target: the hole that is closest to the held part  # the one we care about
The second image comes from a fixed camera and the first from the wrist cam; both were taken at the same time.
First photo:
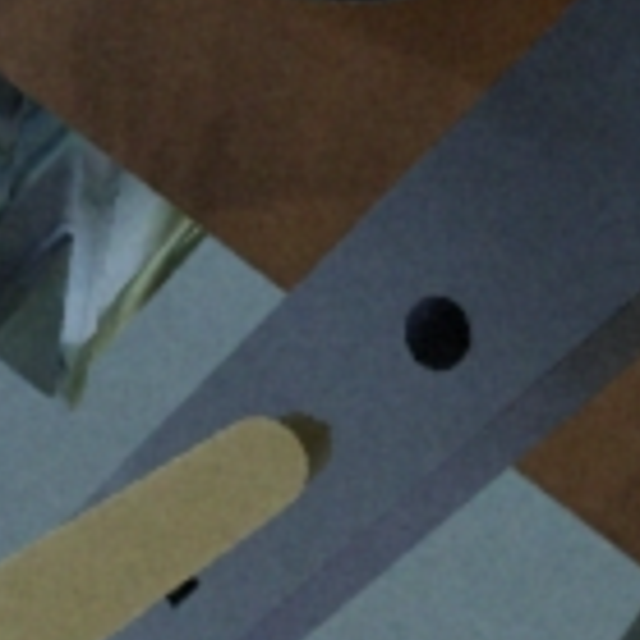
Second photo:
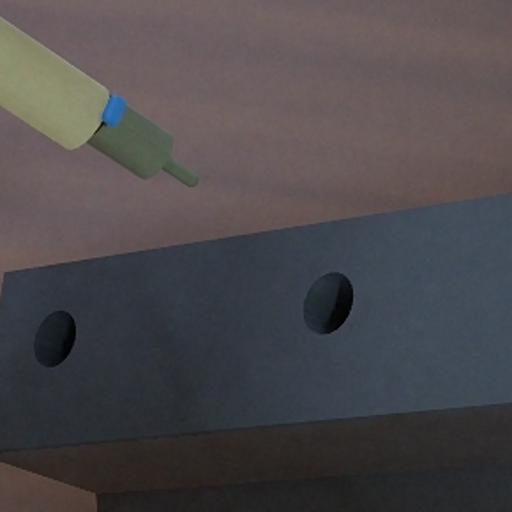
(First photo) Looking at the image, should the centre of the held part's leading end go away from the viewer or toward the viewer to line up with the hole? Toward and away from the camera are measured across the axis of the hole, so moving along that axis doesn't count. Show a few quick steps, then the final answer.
The first photo: leading end at (325, 428), hole at (437, 333)
The second photo: leading end at (197, 183), hole at (328, 303)
Let g be the gap along the axis, d the offset away from the first photo's camera, and s the offset downward in the first photo
s ≈ 7.3 mm
In the first photo it looks 12.7 mm out along the axis: 0.54 g + 0.84 d - 0.03 s = 12.7
In the second photo it looks 21.3 mm out along the axis: 0.7 g - 0.71 d - 0.04 s = 21.3
Solving: g = 28.1 mm, d = -2.7 mm
Final answer: away
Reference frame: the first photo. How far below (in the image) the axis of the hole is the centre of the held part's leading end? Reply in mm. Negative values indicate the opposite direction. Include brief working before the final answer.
Leading end at (325, 428), hole at (437, 333)
Gap along the axis ≈ 28.1 mm
Pushed straight in, it lands at (470, 392)
Its miss has a component of 65.0 px toward the bottom of the picture
Scale that way ≈ 8.86 px/mm
Offset = 65.0 / 8.86 = 7.3 mm
Final answer: 7.3
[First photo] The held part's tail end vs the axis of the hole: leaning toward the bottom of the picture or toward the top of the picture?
down
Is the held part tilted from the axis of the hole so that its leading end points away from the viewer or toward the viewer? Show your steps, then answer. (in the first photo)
If it were straight, the held part would be seen about 37° from end-on
It's seen about 25° from end-on
Its tail end leans 37 - 25 = 12° toward the viewer, so its leading end points away from the viewer
Final answer: away
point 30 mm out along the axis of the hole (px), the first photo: (277, 364)
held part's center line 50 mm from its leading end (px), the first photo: (93, 583)
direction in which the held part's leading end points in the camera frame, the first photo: [0.40, -0.25, 0.88]
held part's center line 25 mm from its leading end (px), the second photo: (49, 85)
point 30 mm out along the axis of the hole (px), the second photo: (174, 237)
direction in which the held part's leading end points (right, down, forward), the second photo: [0.76, 0.45, 0.47]
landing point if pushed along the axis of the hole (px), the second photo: (339, 247)
